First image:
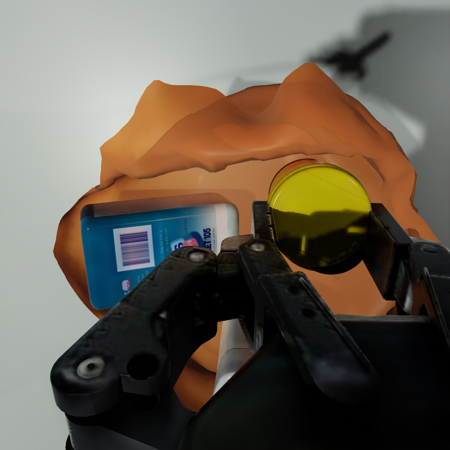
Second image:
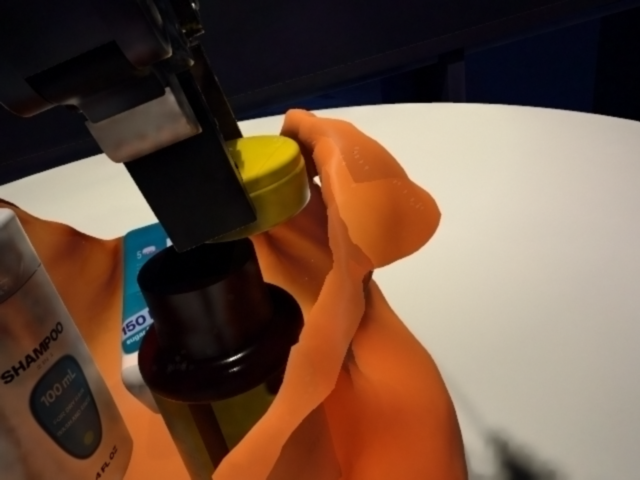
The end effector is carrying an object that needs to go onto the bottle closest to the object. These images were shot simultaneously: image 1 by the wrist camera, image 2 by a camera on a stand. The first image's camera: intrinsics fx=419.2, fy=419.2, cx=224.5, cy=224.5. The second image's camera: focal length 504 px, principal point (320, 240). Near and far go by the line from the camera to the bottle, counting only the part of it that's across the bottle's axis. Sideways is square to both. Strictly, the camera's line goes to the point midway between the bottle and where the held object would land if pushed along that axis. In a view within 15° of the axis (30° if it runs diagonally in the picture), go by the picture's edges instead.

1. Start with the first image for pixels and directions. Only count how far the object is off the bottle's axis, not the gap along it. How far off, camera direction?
18.4 mm too close to the camera.
